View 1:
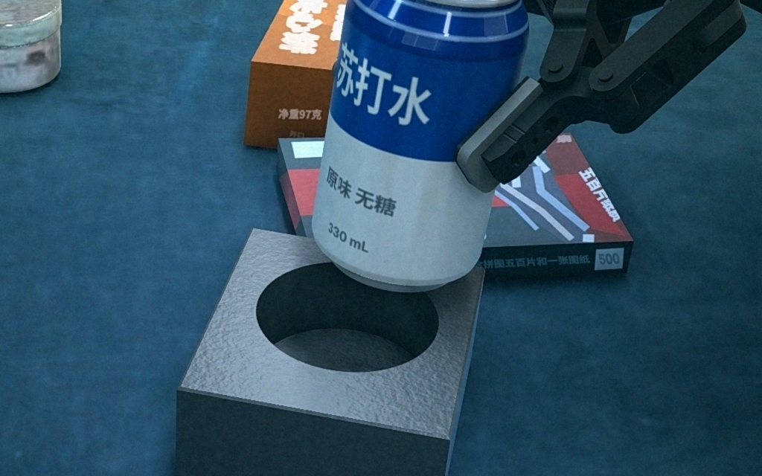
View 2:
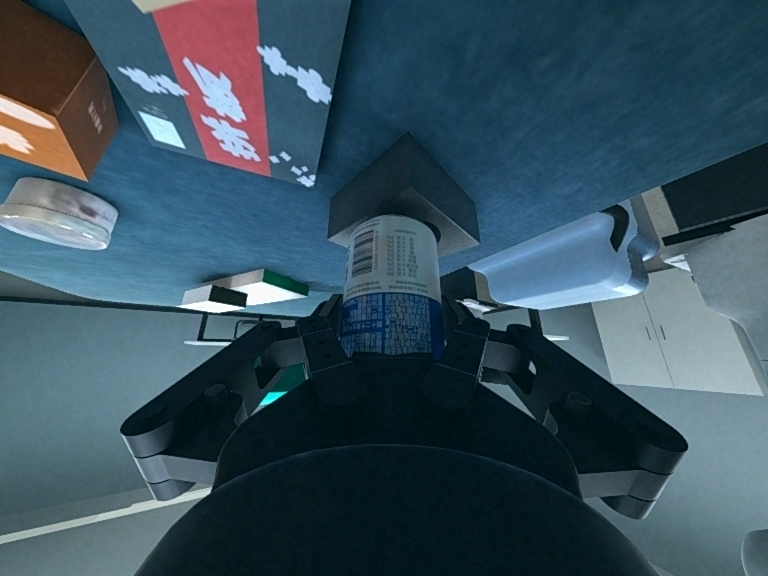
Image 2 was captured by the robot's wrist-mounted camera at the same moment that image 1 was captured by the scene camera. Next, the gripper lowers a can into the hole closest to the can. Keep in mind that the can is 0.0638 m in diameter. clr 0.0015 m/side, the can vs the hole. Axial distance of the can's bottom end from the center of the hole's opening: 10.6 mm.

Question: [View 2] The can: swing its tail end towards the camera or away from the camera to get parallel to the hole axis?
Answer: away
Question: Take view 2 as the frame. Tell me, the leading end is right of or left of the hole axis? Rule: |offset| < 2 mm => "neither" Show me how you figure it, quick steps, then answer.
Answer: Leading end at [392, 235], hole at [401, 240]
Gap along the axis ≈ 10.6 mm
Pushed straight in, it lands at [392, 223]
Its miss has a component of 9.5 px left
Scale that way ≈ 1.22 px/mm
Offset = 9.5 / 1.22 = 7.8 mm
=> left
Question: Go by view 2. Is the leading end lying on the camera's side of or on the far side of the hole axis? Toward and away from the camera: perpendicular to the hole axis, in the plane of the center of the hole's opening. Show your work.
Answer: View 2: leading end at [392, 235], hole at [401, 240]
View 1: leading end at [392, 258], hole at [347, 314]
Let g be the gap along the axis, d the offset away from view 2's camera, and s the offset to the right in view 2
s ≈ -7.8 mm
In view 2 it looks -3.4 mm out along the axis: 0.88 g + 0.48 d + 0.01 s = -3.4
In view 1 it looks 22.4 mm out along the axis: 0.8 g - 0.39 d - 0.45 s = 22.4
Solving: g = 10.7 mm, d = -26.5 mm
=> camera's side
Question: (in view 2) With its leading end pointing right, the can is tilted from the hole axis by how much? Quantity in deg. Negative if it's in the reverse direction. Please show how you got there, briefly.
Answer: Leading end at [392, 235]
50 mm back along its center line: [391, 298]
If it were straight, that would be at [392, 300]
The difference has a component of 0.7 px left
At about 1.47 px/mm, that's 0.7 / 1.47 = 0.5 mm
Its tail end leans asin(0.5 / 50) = 1° that way, so its leading end points right
=> 1
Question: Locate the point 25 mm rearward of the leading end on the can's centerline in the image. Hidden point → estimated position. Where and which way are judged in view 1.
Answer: [403, 200]
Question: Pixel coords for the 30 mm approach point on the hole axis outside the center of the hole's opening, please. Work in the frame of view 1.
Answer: [354, 246]
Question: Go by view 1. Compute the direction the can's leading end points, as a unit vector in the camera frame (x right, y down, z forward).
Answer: [-0.16, 0.86, 0.49]
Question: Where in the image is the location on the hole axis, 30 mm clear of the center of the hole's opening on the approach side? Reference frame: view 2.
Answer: [402, 272]
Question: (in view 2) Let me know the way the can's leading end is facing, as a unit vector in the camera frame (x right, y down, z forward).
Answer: [0.02, -0.93, 0.38]
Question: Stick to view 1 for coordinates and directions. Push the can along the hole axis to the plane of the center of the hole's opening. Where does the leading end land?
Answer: [389, 281]
